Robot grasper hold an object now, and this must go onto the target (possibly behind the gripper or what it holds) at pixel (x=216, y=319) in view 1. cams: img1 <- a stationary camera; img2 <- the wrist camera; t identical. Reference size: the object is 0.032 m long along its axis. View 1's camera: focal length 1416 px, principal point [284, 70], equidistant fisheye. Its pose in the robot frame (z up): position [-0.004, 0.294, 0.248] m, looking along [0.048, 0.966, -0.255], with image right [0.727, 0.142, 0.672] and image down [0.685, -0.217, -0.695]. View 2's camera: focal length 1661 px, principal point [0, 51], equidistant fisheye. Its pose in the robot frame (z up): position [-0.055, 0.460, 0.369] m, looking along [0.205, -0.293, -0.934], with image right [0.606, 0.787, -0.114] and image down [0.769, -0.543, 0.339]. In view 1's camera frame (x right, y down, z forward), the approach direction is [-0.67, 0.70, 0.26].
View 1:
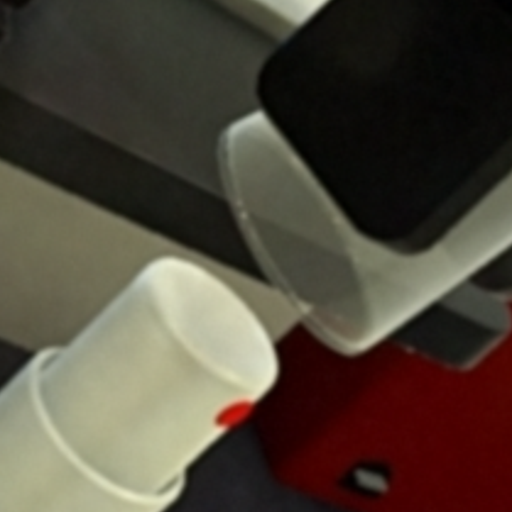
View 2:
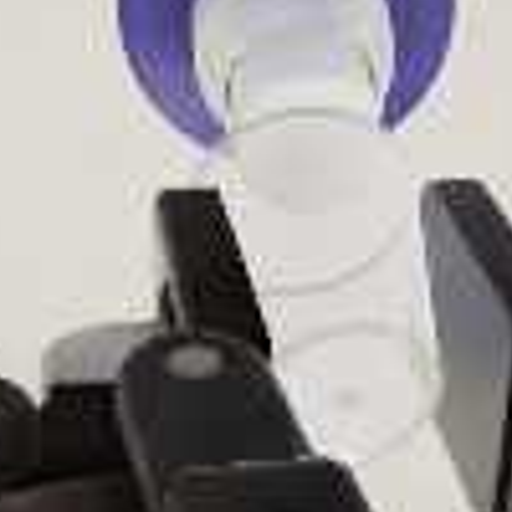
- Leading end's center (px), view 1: [296, 238]
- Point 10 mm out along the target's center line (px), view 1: [282, 256]
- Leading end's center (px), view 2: [300, 202]
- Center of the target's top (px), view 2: [309, 151]
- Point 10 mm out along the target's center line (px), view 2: [314, 186]
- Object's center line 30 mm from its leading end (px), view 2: [344, 389]
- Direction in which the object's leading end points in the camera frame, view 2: [0.00, -0.52, 0.85]
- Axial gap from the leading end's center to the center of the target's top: 13.1 mm
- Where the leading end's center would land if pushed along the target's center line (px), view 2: [294, 155]
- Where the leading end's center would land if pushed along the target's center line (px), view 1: [209, 322]
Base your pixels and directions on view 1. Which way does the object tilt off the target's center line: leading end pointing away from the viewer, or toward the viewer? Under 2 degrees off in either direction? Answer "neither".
neither
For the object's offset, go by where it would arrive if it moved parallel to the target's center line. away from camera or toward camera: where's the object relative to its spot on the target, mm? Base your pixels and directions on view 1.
toward camera, 1.8 mm
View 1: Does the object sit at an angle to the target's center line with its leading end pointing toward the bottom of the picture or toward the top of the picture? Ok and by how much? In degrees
Up, 13.3 degrees
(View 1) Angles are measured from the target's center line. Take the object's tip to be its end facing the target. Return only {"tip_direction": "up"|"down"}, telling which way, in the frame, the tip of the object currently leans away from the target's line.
{"tip_direction": "up"}
